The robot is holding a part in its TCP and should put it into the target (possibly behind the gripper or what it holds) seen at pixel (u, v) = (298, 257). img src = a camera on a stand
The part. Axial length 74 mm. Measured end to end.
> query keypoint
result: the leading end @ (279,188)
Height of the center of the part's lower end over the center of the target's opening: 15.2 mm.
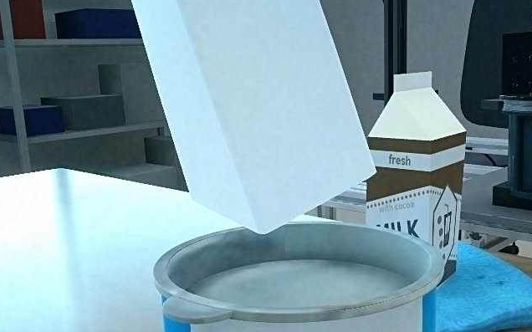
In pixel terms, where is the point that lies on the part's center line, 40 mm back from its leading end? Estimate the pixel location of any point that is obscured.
(226,25)
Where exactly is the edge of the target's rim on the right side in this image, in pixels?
(427,252)
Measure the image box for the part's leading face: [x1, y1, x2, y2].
[189, 147, 379, 242]
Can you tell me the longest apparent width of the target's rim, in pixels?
263 px
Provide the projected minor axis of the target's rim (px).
84 px
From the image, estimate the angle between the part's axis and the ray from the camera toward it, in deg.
66°
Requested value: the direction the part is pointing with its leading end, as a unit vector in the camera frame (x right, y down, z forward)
[0.27, 0.87, 0.43]
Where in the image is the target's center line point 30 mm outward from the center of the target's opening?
(293,130)
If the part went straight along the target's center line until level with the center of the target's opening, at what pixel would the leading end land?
(281,248)
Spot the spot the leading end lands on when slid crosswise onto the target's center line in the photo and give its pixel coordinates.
(296,194)
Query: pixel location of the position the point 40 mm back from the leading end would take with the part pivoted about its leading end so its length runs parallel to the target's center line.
(271,16)
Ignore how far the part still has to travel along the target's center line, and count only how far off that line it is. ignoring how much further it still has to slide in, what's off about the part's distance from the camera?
it's too far
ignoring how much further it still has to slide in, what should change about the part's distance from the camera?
make it closer
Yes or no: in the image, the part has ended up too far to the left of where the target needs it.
Yes
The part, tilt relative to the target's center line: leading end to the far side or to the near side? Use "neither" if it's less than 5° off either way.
Far side
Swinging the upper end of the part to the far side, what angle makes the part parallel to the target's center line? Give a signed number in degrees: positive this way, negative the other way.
13
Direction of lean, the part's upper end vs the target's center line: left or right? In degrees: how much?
Left, 14°
